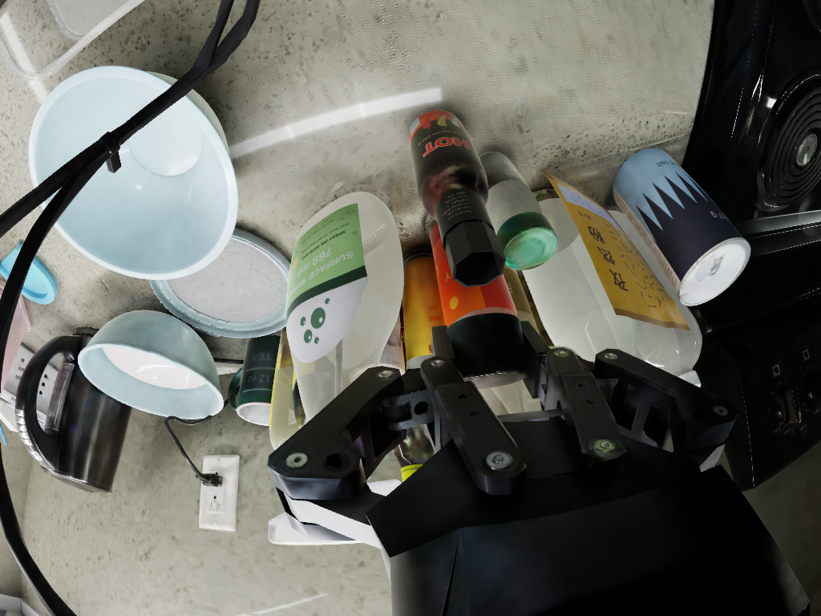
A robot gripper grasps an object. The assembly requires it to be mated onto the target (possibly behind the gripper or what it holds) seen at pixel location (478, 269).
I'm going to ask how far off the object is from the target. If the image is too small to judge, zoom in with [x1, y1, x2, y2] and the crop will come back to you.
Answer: [360, 190, 600, 430]
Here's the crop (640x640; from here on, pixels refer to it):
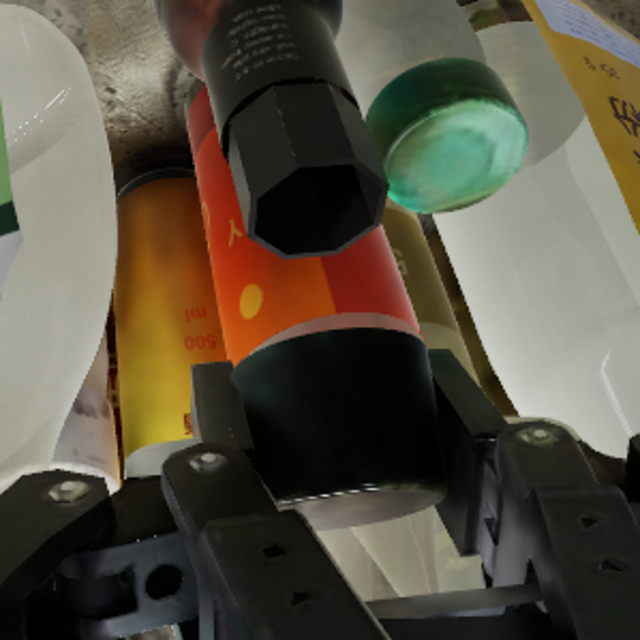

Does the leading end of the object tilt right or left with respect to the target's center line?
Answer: right

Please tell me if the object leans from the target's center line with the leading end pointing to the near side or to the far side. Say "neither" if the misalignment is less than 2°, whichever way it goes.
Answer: near side

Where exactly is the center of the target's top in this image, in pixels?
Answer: (317, 211)

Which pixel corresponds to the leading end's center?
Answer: (328, 365)

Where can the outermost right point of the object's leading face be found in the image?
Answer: (427, 348)

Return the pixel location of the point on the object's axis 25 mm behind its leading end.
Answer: (347, 509)

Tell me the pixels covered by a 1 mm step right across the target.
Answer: 5.2

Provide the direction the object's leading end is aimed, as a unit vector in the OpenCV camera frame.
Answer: [-0.06, -0.92, 0.39]

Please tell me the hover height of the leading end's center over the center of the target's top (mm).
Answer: 33.6 mm

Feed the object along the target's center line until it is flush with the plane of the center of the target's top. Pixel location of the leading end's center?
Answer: (288, 219)
